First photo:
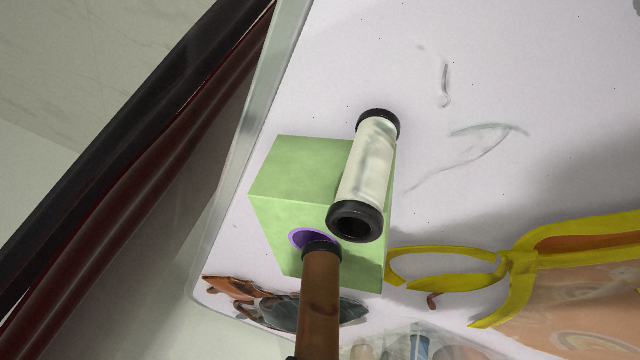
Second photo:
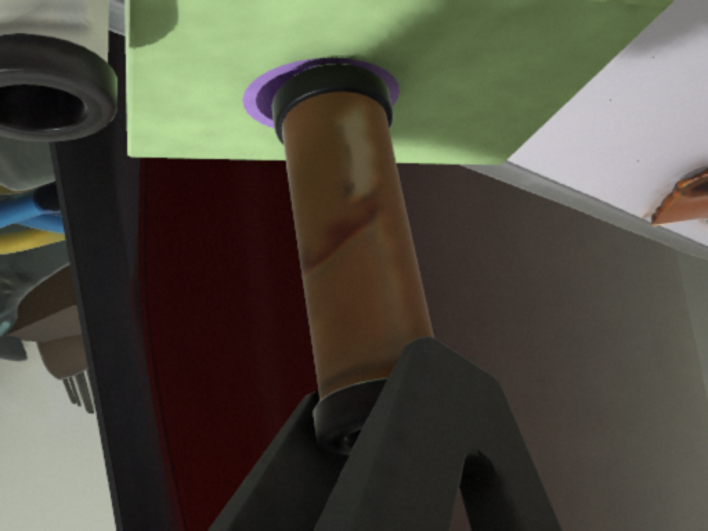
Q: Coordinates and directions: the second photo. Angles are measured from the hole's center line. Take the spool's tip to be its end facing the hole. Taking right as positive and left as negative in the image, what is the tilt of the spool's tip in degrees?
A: -2°
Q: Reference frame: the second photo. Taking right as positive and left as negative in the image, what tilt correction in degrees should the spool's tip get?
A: 2°
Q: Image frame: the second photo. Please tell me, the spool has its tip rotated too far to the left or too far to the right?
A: Too far to the left.
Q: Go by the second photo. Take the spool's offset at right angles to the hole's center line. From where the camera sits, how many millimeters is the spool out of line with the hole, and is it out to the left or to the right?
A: 1 mm, to the right
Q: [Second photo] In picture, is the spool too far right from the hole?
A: Yes
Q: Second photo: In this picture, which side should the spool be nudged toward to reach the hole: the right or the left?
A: It should be nudged toward the left.
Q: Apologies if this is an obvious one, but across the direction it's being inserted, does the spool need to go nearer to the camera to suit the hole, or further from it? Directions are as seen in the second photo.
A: further
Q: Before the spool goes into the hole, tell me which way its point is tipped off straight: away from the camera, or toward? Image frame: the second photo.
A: Away
